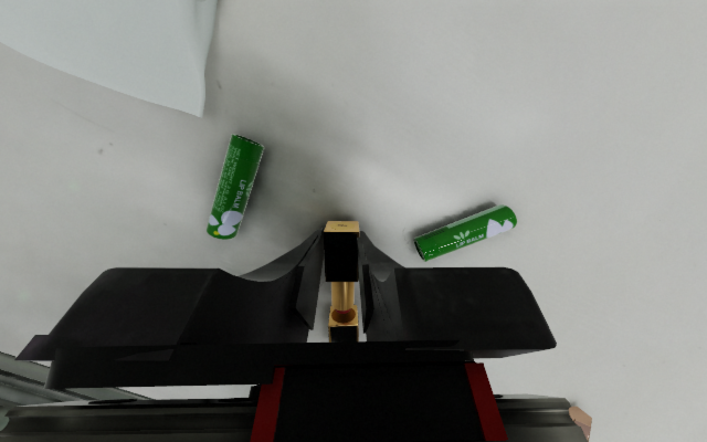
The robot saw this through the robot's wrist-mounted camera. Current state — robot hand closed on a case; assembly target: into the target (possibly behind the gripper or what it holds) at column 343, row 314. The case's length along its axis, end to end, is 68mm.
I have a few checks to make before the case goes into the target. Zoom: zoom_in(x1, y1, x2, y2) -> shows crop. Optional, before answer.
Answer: zoom_in(290, 240, 410, 360)
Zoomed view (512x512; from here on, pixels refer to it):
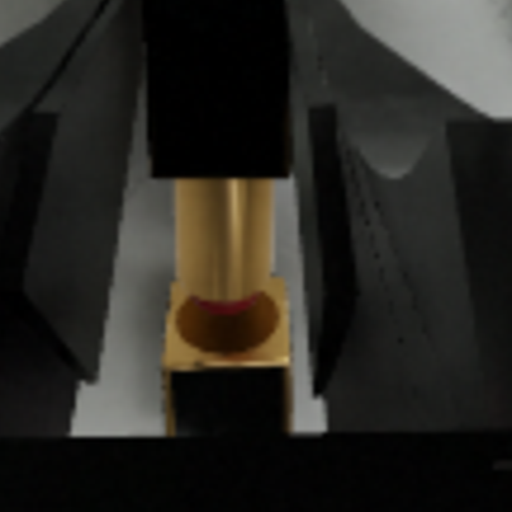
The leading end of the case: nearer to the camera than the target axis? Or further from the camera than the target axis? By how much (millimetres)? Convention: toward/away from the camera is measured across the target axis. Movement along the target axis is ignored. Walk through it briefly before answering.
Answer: Leading end at (224, 292), target at (227, 317)
Gap along the axis ≈ 7.9 mm
Pushed straight in, it lands at (226, 328)
Its miss has a component of 11.6 px nearer to the camera
Scale that way ≈ 3.78 px/mm
Offset = 11.6 / 3.78 = 3.1 mm
Final answer: 3.1 mm nearer
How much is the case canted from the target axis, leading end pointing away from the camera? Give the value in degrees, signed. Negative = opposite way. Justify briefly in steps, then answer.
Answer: If it were straight, the case would be seen about 52° from end-on
It's seen about 49° from end-on
Its tail end leans 52 - 49 = 3° nearer to the camera, so its leading end points further from the camera
Final answer: 3
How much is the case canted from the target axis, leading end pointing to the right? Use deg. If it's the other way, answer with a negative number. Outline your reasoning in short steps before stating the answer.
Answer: Leading end at (224, 292)
50 mm back along its center line: (223, 43)
If it were straight, that would be at (215, 39)
The difference has a component of 7.0 px to the right
At about 6.06 px/mm, that's 7.0 / 6.06 = 1.2 mm
Its tail end leans asin(1.2 / 50) = 1° that way, so its leading end points to the left
Final answer: -1
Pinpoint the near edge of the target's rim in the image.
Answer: (229, 355)
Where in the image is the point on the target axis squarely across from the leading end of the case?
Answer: (226, 281)
